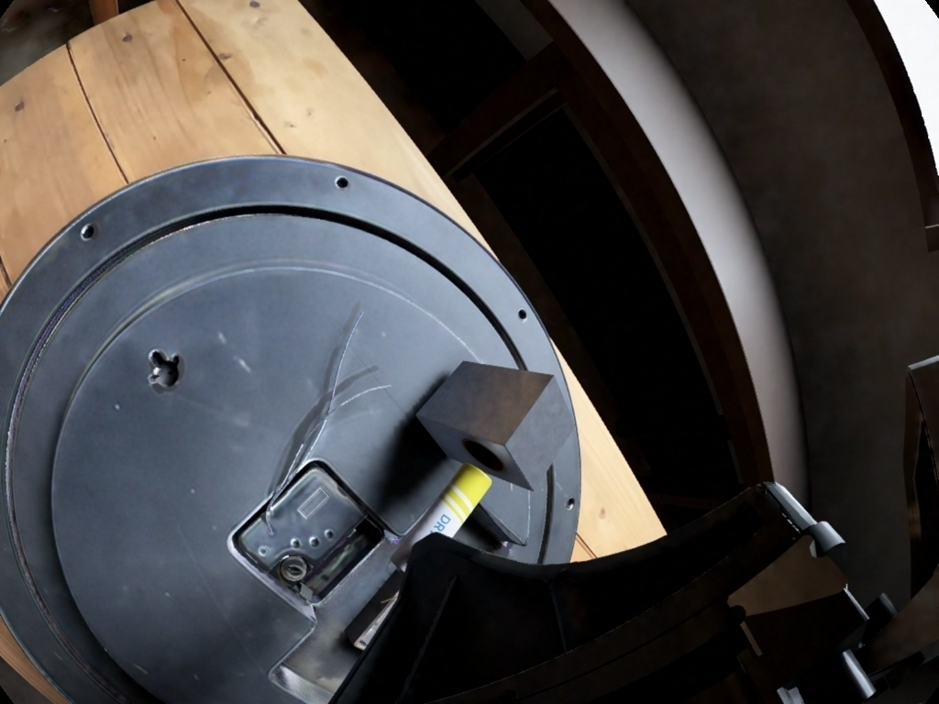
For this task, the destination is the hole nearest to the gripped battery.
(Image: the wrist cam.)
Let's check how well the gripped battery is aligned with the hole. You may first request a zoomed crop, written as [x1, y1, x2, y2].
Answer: [420, 410, 550, 540]
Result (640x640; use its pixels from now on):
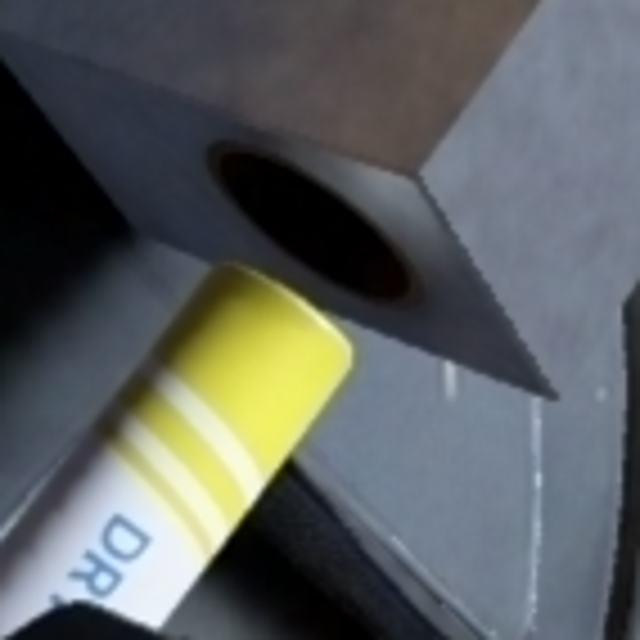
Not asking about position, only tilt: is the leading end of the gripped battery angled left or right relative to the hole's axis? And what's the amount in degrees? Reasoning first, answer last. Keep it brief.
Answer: Leading end at (287, 306)
20 mm back along its center line: (142, 501)
If it were straight, that would be at (140, 498)
The difference has a component of 3.0 px right
At about 12.65 px/mm, that's 3.0 / 12.65 = 0.2 mm
Its rear end leans asin(0.2 / 20) = 1° that way, so its leading end points left
=> 1° left
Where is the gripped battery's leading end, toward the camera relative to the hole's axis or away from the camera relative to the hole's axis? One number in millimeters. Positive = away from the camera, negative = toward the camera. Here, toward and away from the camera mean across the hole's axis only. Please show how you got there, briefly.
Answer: Leading end at (287, 306), hole at (313, 227)
Gap along the axis ≈ 7.8 mm
Pushed straight in, it lands at (341, 234)
Its miss has a component of 11.1 px toward the camera
Scale that way ≈ 3.71 px/mm
Offset = 11.1 / 3.71 = 3.0 mm
=> -3.0
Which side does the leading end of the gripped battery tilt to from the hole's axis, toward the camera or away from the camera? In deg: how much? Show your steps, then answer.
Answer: If it were straight, the gripped battery would be seen about 74° from end-on
It's seen about 77° from end-on
Its rear end leans 77 - 74 = 3° away from the camera, so its leading end points toward the camera
=> 3° toward
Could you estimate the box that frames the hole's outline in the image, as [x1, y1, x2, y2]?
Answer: [219, 151, 410, 299]
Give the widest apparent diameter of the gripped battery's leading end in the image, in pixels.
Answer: 170
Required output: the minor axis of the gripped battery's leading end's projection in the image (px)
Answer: 37
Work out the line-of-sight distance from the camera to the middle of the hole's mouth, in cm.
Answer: 16.6 cm
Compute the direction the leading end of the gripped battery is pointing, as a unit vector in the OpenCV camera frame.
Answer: [0.58, -0.69, 0.43]
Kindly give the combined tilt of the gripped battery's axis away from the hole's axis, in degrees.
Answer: 3
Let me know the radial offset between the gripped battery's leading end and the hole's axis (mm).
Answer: 3.8
